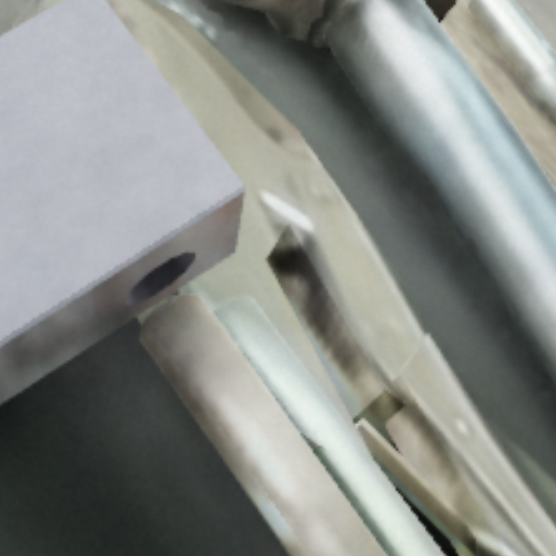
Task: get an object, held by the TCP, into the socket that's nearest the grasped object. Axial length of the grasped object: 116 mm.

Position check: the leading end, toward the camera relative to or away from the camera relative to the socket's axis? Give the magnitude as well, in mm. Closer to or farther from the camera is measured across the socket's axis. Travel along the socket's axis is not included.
7.5 mm away

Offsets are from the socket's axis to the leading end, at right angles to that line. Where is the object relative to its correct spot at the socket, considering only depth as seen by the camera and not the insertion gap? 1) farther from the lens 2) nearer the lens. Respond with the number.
1

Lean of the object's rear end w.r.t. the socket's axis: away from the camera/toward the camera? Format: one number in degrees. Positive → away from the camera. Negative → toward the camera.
0
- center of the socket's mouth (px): (160, 278)
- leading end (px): (164, 309)
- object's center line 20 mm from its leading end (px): (250, 430)
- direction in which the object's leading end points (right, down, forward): [-0.58, -0.77, 0.28]
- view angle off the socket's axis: 75°
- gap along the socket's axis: 1.9 mm
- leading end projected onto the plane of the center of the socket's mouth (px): (157, 298)
